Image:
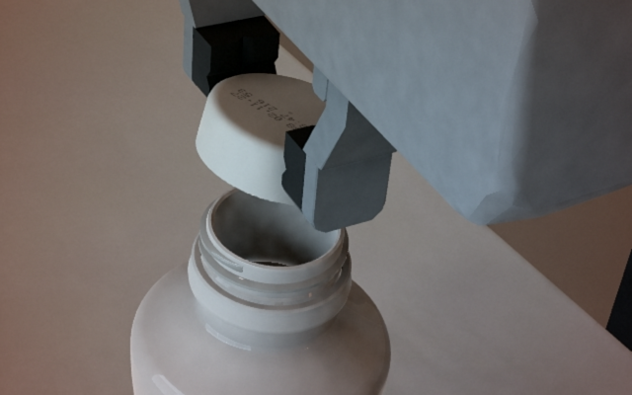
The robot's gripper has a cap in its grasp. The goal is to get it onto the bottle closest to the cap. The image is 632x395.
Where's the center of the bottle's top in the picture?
[276, 222]

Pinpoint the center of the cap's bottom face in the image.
[278, 160]

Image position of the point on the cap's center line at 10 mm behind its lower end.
[289, 123]

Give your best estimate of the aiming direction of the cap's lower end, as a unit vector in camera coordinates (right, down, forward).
[-0.26, 0.83, 0.49]

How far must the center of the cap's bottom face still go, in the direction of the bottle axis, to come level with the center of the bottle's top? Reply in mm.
21.7 mm

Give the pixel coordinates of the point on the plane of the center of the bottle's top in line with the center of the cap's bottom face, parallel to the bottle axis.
[269, 232]

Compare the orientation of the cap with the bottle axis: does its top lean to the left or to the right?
right

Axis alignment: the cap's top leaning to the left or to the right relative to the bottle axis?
right

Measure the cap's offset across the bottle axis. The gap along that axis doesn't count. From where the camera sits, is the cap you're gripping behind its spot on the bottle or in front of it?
In front

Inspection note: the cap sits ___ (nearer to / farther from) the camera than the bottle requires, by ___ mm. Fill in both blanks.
Nearer to, 3.7 mm

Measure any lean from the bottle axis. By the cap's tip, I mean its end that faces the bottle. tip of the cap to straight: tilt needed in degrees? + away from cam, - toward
+9°

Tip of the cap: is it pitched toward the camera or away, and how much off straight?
Toward, 9°
